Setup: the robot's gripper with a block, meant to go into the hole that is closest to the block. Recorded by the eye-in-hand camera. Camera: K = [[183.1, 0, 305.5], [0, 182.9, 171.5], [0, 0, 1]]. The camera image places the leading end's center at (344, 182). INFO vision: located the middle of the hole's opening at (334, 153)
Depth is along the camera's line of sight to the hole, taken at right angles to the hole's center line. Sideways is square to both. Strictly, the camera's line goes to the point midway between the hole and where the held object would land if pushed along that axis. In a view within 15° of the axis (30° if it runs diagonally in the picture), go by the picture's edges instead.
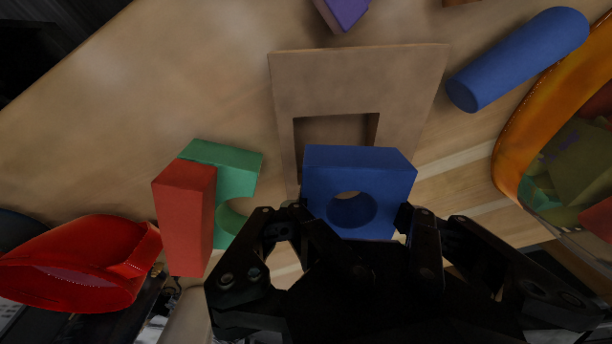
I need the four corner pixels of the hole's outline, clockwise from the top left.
(291, 117), (380, 111), (366, 180), (297, 185)

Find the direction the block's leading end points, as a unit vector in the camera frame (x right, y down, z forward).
[0.04, -0.52, 0.85]

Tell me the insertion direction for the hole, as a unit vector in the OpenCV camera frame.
[-0.06, -0.59, 0.80]

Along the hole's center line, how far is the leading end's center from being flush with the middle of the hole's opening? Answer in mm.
26 mm

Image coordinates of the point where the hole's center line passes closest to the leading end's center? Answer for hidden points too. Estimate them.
(339, 168)

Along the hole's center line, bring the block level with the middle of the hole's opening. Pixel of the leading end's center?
(339, 167)

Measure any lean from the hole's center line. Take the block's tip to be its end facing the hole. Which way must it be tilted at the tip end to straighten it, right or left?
left

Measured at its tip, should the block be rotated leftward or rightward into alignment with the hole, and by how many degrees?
Leftward, 4°

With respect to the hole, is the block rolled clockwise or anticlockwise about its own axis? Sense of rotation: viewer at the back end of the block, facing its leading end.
clockwise

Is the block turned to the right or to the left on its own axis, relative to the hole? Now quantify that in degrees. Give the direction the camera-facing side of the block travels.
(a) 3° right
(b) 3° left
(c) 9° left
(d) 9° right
a

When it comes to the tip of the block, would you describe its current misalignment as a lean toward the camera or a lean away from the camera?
Away

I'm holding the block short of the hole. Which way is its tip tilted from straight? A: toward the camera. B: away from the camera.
B

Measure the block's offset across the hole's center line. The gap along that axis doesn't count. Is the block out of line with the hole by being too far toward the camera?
No

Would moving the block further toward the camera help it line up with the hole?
Yes
